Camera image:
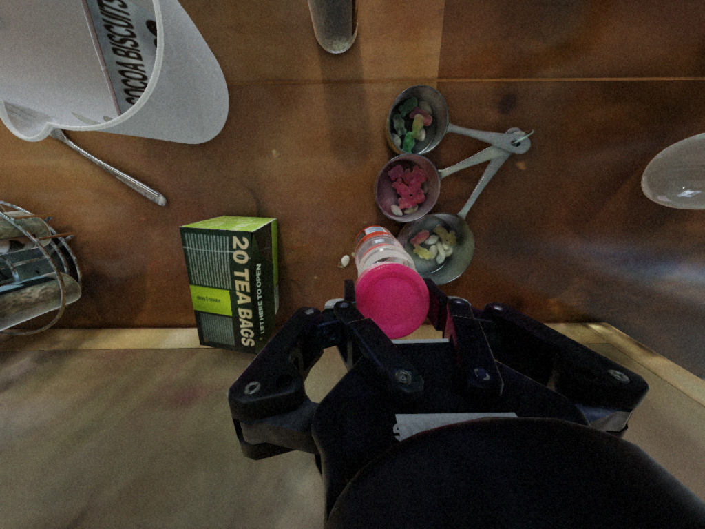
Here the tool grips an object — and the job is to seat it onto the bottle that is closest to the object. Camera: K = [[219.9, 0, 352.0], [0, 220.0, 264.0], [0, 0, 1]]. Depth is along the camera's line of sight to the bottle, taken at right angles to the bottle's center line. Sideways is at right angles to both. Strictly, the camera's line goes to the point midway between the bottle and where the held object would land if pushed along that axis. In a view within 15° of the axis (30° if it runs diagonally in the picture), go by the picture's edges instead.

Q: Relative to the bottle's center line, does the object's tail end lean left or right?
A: Right
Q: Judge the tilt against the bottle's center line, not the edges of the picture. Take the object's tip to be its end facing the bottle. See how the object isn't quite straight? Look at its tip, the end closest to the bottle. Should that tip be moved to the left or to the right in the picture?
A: Right
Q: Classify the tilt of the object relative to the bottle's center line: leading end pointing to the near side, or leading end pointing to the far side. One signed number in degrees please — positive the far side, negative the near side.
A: 15.1
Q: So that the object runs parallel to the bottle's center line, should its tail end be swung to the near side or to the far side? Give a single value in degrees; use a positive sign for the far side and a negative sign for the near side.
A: 15.1
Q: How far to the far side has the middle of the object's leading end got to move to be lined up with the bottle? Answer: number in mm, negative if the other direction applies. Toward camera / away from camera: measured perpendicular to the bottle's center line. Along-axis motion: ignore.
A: -3
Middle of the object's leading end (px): (387, 296)
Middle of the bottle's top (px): (387, 275)
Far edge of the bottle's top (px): (395, 298)
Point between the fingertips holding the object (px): (385, 288)
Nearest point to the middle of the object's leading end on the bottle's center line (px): (393, 289)
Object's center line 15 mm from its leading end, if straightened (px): (390, 306)
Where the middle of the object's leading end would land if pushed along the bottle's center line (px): (381, 280)
